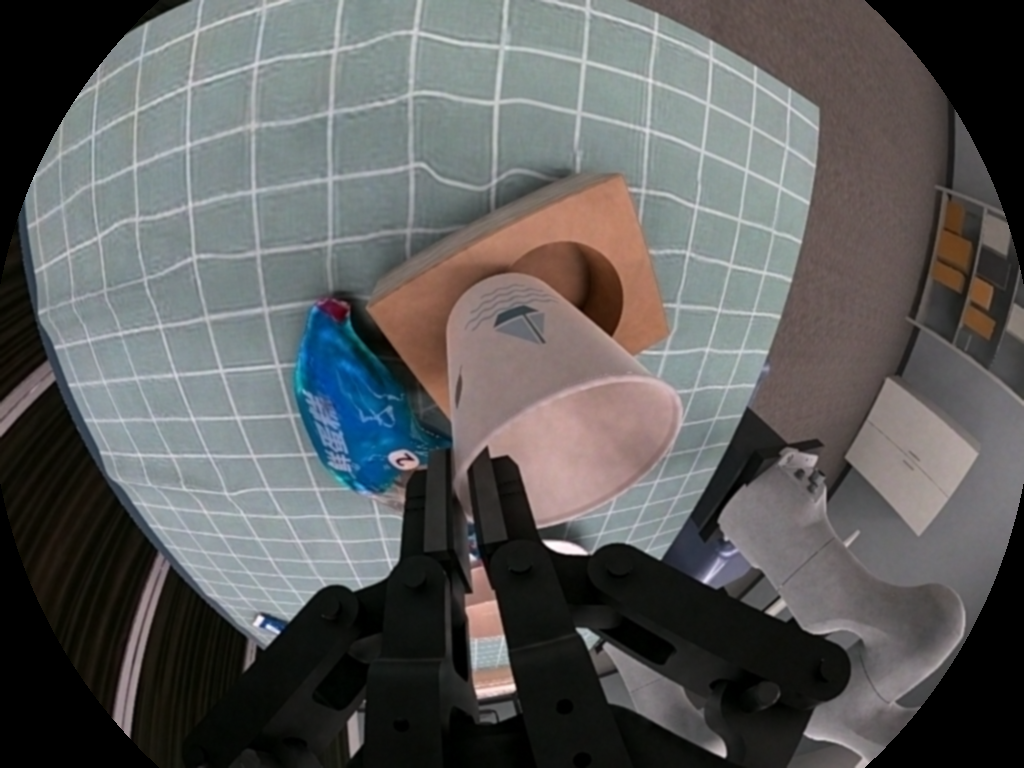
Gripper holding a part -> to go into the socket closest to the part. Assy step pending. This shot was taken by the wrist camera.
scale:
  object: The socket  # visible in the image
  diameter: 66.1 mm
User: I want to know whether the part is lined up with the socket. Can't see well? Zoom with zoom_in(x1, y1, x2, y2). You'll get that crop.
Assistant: zoom_in(290, 140, 700, 550)
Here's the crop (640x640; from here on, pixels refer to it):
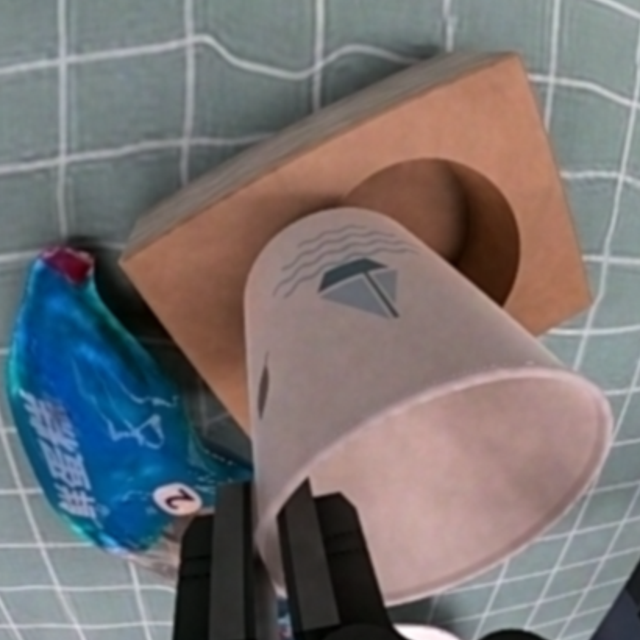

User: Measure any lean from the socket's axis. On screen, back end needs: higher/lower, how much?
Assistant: Higher, 12°

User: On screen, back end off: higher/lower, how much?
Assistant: Lower, 12°

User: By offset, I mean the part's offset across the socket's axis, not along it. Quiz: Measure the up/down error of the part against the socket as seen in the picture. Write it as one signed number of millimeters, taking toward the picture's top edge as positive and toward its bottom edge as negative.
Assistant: -2.1 mm

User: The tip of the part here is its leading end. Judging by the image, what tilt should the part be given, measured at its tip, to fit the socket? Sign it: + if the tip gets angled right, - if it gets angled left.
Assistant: 4°

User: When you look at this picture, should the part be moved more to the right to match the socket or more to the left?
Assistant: right

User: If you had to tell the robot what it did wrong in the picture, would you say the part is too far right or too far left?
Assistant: I'd say it's too far left.

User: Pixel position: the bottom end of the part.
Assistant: (334,288)

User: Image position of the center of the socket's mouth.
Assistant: (424,266)

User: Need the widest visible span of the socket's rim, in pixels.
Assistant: 216

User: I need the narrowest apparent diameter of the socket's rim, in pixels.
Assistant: 192

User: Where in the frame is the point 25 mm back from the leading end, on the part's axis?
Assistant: (362,342)

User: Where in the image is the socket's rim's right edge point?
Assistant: (519,261)

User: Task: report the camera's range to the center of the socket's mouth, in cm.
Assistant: 17.1 cm

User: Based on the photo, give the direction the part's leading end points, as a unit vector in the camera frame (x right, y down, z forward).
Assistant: [-0.29, -0.66, 0.69]

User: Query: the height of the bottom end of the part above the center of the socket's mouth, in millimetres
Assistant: 6.5

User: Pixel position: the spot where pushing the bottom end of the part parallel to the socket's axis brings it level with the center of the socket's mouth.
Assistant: (329,279)

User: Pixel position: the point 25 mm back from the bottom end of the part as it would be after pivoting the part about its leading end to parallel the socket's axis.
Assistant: (355,326)
